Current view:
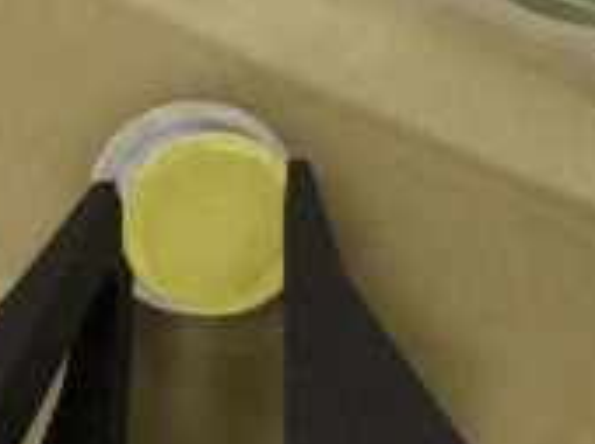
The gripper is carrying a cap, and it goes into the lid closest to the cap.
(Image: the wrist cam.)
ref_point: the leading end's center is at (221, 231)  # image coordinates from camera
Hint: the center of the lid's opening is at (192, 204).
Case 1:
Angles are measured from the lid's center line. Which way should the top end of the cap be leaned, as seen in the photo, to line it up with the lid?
Right

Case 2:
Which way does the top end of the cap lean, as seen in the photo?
Left

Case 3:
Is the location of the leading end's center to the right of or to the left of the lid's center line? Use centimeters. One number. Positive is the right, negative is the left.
0.63

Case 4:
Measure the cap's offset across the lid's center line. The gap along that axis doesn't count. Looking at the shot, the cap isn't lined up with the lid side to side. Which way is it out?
Right

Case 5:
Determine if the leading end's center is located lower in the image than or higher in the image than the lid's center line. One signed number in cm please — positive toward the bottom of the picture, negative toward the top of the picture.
0.65

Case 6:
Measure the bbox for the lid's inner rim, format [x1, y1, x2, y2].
[90, 106, 295, 305]

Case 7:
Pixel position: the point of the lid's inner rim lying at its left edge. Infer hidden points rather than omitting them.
(90, 208)

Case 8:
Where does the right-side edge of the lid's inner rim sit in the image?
(296, 198)

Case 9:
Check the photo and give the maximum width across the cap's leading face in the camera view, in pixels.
174

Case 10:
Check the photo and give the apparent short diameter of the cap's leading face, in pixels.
163

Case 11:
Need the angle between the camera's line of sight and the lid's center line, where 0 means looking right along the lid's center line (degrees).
10.8

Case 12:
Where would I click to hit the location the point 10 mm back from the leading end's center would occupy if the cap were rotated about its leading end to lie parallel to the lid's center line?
(215, 224)

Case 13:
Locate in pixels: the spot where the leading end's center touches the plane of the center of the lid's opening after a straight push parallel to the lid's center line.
(227, 237)

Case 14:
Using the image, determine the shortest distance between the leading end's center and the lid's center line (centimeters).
0.90
